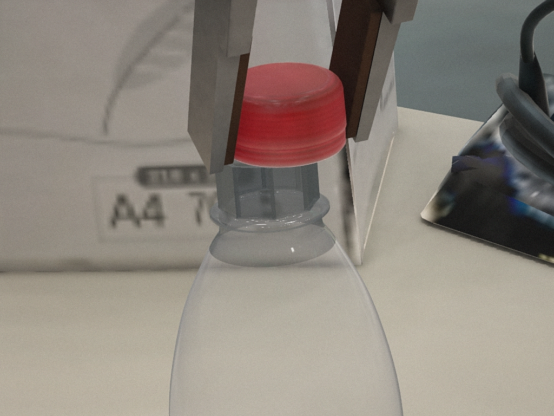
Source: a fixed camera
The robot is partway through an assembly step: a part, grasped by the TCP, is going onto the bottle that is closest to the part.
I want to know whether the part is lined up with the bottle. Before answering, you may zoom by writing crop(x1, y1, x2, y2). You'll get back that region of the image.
crop(170, 10, 390, 230)
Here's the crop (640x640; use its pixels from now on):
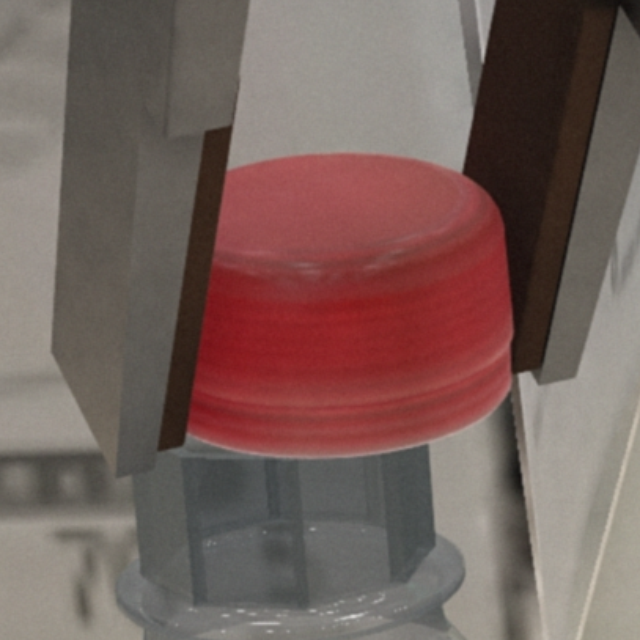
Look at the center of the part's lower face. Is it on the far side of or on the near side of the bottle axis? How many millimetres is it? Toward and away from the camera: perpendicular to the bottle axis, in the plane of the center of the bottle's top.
3.8 mm to the near side
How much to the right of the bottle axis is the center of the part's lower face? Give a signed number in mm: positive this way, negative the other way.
5.4
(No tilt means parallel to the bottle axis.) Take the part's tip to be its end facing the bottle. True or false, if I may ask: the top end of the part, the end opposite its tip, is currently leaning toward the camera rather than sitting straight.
True
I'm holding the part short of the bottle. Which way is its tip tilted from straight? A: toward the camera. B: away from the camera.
B
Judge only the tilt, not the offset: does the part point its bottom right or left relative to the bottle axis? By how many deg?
1.0° left
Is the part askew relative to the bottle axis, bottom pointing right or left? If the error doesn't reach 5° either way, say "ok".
ok
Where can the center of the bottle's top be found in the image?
(276, 414)
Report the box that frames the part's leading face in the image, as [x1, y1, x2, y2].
[159, 327, 511, 459]
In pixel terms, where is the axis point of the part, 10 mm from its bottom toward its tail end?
(329, 288)
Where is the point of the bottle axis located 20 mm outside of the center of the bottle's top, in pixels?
(259, 202)
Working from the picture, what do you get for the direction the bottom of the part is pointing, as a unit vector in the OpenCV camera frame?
[0.06, 0.92, 0.40]
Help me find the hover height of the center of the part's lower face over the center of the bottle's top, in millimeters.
2.9
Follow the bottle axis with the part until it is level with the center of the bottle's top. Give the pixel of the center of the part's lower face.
(337, 422)
